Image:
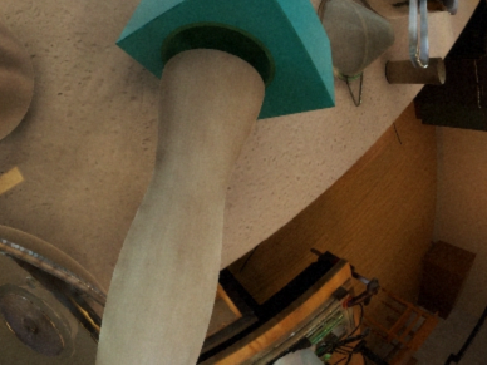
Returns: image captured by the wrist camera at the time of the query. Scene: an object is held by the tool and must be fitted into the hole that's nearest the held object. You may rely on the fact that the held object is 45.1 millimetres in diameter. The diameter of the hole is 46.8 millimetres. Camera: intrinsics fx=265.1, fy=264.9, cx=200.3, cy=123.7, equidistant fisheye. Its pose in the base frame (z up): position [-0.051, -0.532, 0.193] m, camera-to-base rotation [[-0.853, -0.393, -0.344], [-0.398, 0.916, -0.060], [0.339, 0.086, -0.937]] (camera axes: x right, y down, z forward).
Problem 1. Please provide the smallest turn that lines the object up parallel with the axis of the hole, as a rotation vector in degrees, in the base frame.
[1, 0, 0]
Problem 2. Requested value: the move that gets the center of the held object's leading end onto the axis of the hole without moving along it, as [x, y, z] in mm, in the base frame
[2.4, -1.8, 3.9]
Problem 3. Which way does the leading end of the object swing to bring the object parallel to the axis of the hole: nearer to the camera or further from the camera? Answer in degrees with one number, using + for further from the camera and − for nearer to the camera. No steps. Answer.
0.7
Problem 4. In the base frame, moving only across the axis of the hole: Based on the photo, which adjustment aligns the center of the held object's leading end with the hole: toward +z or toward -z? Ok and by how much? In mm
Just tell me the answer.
4 mm +z
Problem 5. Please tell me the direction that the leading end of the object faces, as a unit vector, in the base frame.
[0.01, -0.92, -0.40]
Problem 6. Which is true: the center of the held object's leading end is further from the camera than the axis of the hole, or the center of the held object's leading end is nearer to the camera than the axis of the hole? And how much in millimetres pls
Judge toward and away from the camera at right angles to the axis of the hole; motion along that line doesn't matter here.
5 mm further
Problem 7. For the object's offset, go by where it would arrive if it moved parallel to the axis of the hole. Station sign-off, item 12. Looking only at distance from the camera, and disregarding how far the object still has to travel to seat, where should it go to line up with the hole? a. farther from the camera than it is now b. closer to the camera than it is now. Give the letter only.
b
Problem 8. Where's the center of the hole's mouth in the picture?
(216, 66)
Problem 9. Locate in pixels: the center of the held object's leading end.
(214, 80)
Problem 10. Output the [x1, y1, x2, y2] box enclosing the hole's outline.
[165, 25, 270, 96]
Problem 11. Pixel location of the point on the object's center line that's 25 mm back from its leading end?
(201, 130)
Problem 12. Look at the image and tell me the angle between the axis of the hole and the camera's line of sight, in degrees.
50.8
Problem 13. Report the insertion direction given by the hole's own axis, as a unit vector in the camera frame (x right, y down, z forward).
[0.22, -0.87, 0.44]
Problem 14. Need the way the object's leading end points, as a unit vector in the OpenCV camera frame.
[0.22, -0.87, 0.43]
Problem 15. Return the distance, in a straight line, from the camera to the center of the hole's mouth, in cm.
11.7 cm
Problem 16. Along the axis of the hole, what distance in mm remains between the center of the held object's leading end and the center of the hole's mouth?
4 mm
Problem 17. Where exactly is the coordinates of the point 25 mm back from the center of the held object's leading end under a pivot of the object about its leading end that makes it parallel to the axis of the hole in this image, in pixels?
(202, 129)
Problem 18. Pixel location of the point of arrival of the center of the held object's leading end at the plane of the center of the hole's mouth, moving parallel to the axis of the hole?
(216, 73)
